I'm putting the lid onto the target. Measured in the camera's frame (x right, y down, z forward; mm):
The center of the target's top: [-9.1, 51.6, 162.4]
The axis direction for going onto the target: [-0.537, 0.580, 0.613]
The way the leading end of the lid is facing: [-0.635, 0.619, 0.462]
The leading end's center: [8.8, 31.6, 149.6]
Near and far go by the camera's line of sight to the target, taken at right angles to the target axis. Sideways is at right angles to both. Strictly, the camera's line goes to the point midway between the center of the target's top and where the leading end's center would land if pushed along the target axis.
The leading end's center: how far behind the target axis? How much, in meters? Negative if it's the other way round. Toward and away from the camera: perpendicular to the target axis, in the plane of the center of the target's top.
+0.0059
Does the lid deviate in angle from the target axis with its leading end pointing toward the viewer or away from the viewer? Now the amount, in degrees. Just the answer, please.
Toward, 11 deg
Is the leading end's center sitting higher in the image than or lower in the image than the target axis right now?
Higher
